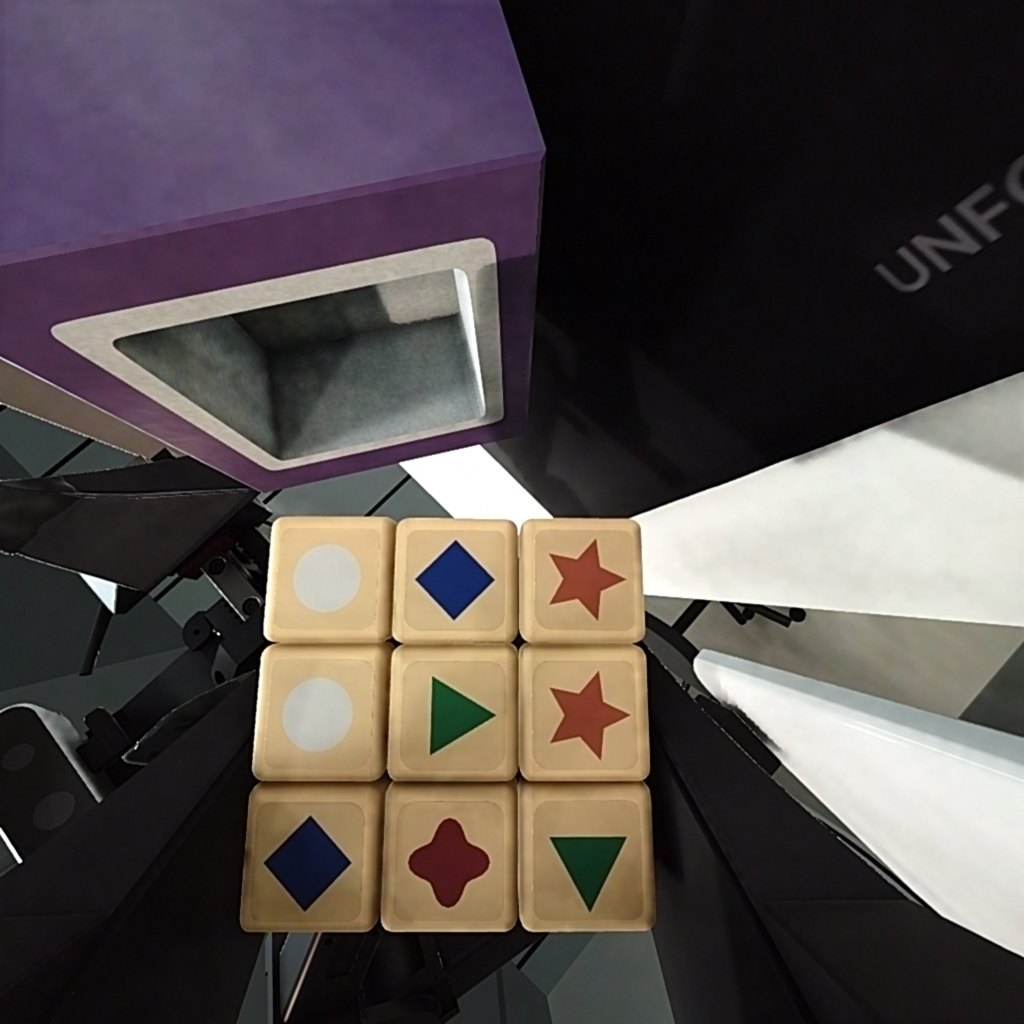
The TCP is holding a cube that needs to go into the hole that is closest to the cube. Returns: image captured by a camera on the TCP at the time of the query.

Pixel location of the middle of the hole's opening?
[348, 389]
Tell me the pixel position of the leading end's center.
[470, 534]
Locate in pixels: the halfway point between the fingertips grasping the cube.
[473, 627]
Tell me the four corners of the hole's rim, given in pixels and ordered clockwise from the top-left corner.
[100, 339], [466, 265], [486, 416], [280, 462]
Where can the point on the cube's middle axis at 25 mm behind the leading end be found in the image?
[468, 656]
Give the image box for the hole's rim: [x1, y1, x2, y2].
[100, 265, 486, 462]
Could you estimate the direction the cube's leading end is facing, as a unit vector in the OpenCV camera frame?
[0.00, -0.99, 0.16]
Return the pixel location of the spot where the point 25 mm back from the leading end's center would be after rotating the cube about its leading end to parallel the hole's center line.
[496, 653]
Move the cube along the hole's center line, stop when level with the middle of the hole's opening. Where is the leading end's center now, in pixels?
[435, 376]
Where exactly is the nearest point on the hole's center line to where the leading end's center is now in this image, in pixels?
[377, 553]
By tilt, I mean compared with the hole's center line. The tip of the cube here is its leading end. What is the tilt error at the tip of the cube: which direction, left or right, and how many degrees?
Right, 12°
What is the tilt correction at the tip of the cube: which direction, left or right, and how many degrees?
Left, 12°
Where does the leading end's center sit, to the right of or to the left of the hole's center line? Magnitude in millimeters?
Right, 19.4 mm
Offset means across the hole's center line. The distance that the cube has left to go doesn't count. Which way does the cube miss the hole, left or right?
right
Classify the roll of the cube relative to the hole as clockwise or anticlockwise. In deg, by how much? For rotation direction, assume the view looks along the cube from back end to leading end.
Clockwise, 1 degree
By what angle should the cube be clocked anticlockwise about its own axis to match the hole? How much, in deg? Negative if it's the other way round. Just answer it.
1
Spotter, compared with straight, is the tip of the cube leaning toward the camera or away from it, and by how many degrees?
Toward the camera, 6°
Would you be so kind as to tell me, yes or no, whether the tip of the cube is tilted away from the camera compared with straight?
No
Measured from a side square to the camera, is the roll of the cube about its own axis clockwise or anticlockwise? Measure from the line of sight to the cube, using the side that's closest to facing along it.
Anticlockwise
